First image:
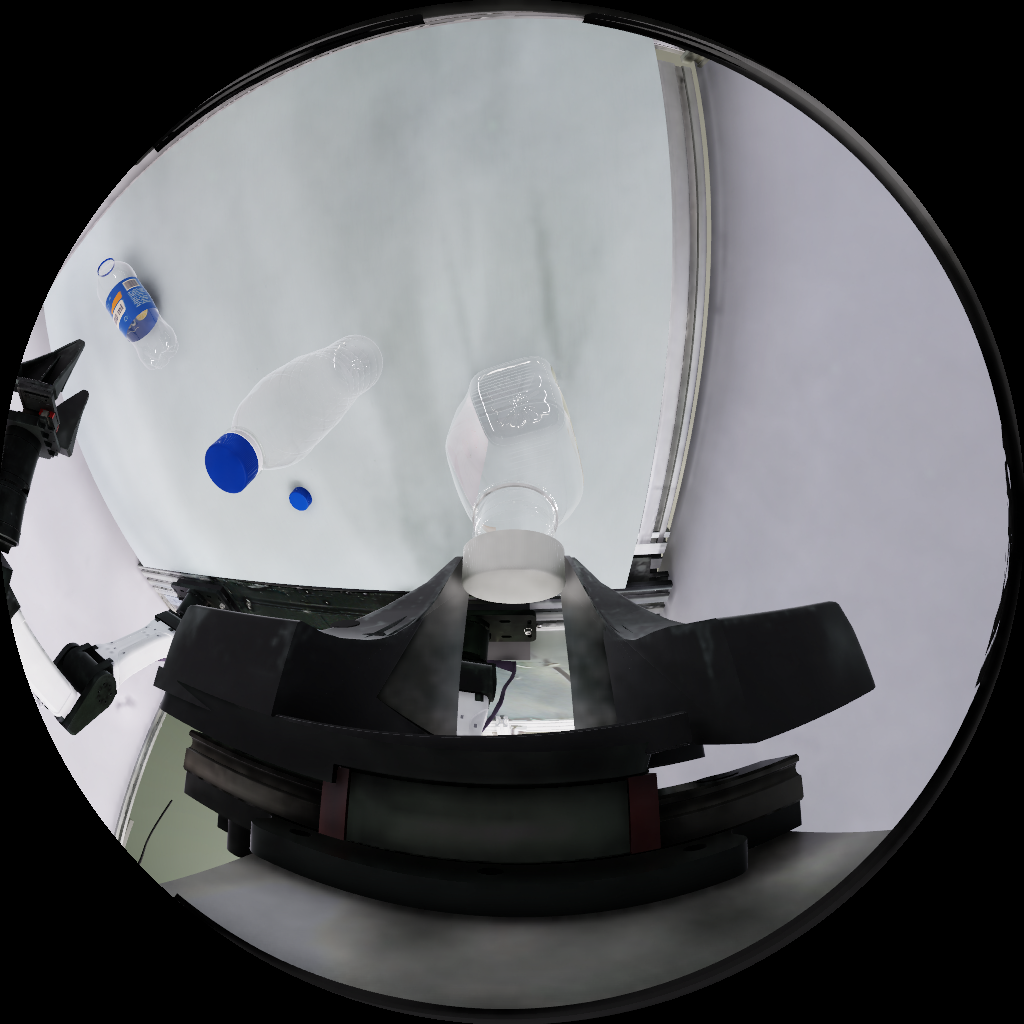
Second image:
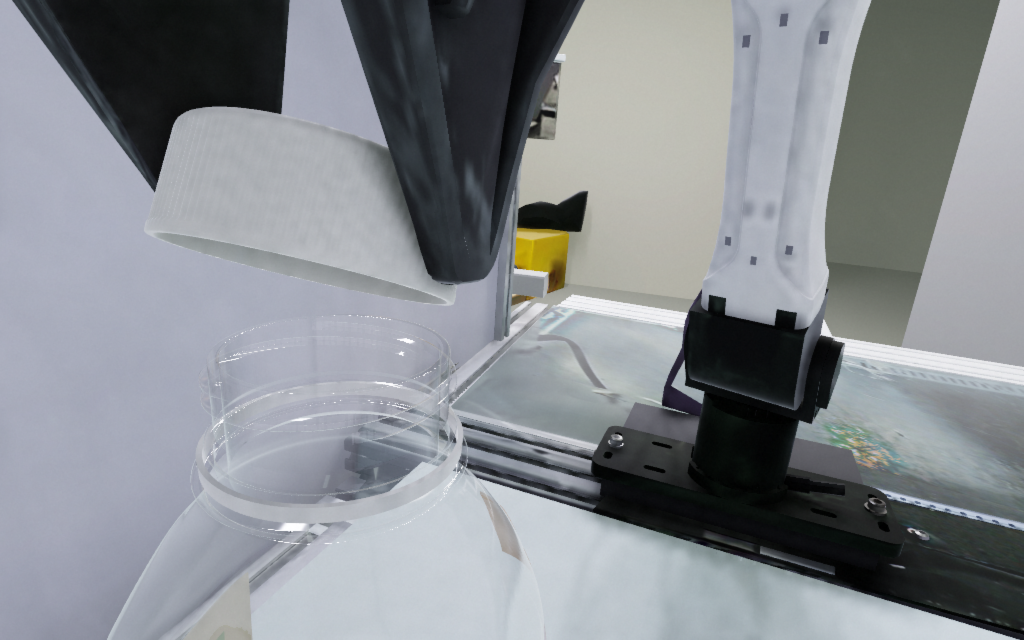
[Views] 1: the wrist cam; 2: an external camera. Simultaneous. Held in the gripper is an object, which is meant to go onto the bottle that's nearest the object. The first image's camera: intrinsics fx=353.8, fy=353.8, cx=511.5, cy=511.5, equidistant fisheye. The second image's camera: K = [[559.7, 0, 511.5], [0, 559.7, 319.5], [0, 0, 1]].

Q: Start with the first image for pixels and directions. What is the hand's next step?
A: Swing the object's tail end 22° closer to the camera, pivoting on its leading end. Move the object 4.7 mm farther from the camera. Then guide it straight on.

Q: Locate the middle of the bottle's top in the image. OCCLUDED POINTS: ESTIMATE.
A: [514, 542]

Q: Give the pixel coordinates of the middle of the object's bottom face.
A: [513, 553]

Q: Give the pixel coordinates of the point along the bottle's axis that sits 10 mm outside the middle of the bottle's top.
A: [514, 557]

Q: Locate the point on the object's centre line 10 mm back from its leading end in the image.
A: [513, 575]

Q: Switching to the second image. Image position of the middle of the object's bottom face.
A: [312, 273]

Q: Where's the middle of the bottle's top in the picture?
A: [335, 346]

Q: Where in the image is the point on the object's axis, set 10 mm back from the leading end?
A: [327, 208]

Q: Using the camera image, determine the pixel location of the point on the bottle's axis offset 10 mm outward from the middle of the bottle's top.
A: [334, 286]

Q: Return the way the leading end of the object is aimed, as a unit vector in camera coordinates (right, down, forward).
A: [-0.21, 0.98, -0.06]

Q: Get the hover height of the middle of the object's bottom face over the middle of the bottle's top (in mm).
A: 12.9

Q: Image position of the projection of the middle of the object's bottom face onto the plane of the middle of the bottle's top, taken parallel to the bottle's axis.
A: [315, 355]

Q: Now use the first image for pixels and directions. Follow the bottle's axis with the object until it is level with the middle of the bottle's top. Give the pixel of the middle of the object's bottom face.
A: [514, 534]

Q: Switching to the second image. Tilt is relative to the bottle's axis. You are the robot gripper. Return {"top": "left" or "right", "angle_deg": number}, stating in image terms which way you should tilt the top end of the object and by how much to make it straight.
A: {"top": "left", "angle_deg": 14}

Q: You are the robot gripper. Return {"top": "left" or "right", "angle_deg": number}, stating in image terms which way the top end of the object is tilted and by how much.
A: {"top": "right", "angle_deg": 14}
